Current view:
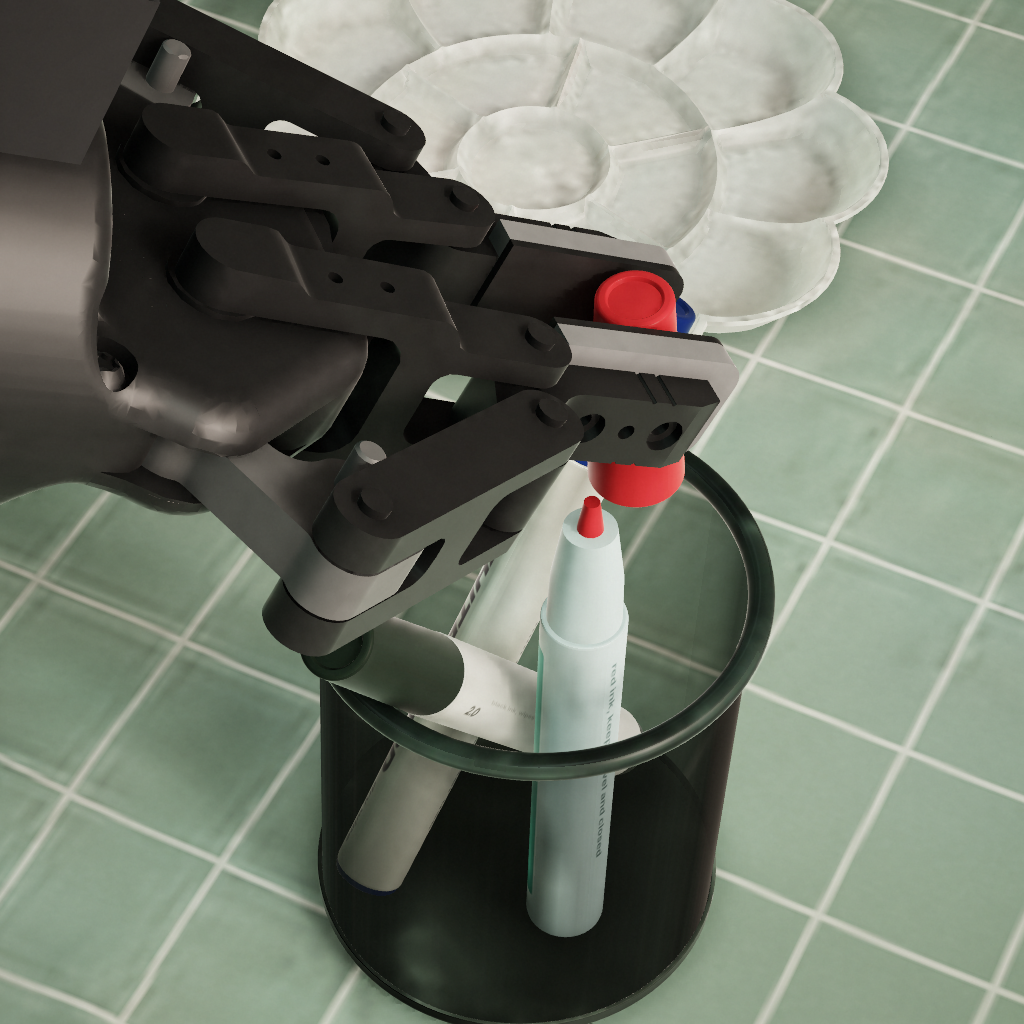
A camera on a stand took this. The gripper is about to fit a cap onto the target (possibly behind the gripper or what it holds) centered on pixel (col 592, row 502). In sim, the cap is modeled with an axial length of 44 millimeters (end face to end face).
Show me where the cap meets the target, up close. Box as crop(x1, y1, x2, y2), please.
crop(570, 400, 740, 570)
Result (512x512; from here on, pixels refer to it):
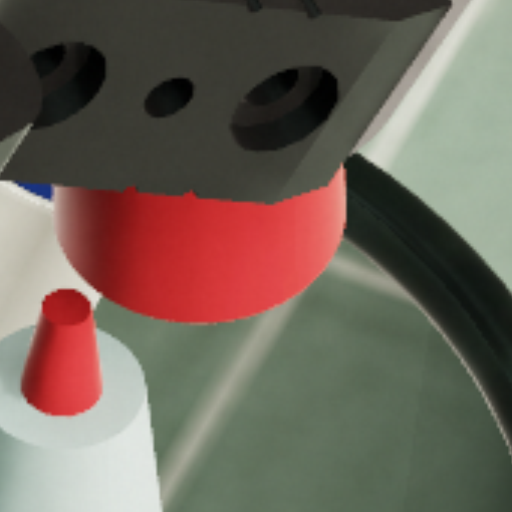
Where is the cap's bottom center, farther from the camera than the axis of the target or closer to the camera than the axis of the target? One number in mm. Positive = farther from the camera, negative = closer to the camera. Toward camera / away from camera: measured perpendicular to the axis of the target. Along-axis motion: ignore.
4
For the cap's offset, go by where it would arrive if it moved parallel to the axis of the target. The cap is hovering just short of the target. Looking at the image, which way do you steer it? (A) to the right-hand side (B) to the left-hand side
B
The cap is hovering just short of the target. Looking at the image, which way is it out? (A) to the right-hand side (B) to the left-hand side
A
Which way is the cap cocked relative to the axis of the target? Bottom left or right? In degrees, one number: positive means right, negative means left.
3
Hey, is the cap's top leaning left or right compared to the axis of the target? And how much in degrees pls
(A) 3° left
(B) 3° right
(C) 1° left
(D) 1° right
A
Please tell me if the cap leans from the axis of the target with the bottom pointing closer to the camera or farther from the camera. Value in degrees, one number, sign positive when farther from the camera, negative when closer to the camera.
2
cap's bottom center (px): (199, 212)
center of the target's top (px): (66, 307)
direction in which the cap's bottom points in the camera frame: [0.04, 0.64, 0.77]
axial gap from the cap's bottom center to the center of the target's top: 5 mm
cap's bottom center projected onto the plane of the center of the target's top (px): (194, 270)
